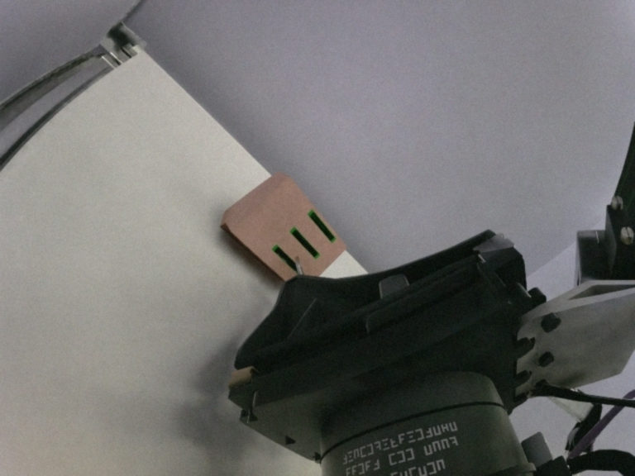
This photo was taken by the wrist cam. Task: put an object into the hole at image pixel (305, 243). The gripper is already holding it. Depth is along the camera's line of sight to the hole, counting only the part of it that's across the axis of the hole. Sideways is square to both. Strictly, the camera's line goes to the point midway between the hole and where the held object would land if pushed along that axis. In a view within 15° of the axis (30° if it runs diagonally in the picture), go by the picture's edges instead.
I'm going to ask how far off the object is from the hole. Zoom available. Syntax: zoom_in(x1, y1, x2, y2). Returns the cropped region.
zoom_in(250, 190, 370, 310)
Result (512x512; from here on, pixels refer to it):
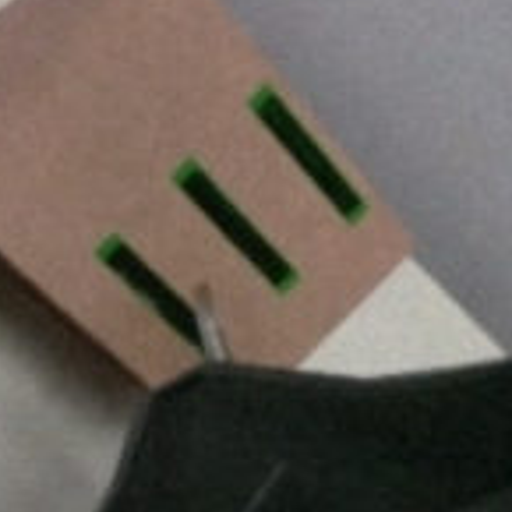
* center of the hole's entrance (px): (238, 229)
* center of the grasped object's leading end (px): (219, 333)
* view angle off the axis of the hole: 34 degrees
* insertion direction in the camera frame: [-0.46, -0.35, 0.82]
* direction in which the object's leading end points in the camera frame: [-0.11, -0.42, 0.90]
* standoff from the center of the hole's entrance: 8 mm
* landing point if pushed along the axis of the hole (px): (198, 312)
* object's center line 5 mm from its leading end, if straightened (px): (232, 347)
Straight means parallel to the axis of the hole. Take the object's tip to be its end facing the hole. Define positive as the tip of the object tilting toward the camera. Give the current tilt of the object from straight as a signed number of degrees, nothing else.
-12
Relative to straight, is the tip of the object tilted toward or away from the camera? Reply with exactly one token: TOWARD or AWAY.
AWAY
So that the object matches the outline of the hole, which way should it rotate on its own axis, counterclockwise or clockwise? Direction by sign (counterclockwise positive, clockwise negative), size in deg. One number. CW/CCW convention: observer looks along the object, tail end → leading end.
+23
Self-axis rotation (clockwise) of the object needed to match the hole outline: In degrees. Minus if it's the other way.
-23
